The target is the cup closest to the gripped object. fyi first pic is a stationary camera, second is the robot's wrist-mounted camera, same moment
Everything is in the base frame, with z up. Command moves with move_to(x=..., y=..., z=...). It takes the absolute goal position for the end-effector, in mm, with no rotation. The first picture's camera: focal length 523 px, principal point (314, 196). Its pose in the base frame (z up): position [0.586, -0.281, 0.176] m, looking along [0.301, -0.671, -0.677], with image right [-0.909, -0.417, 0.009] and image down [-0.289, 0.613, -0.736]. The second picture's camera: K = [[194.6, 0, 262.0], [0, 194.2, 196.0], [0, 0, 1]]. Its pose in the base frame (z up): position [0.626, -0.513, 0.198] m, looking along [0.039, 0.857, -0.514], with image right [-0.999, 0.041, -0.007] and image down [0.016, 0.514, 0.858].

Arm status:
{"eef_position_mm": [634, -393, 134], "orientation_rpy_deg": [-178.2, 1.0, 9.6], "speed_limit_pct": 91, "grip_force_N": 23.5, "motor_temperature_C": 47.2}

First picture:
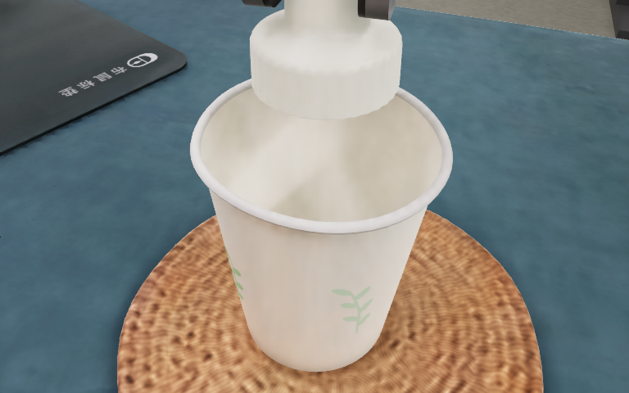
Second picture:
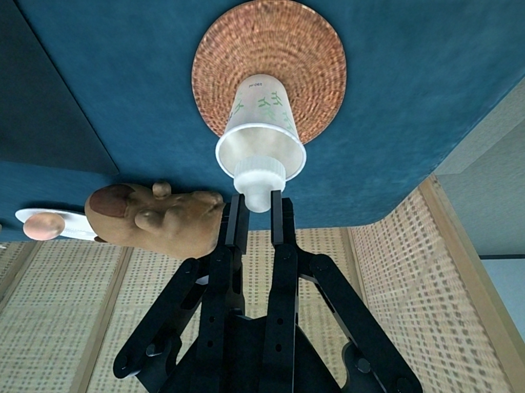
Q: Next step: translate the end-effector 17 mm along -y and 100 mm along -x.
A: move_to(x=534, y=-410, z=134)
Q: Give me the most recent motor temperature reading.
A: 47.2 C
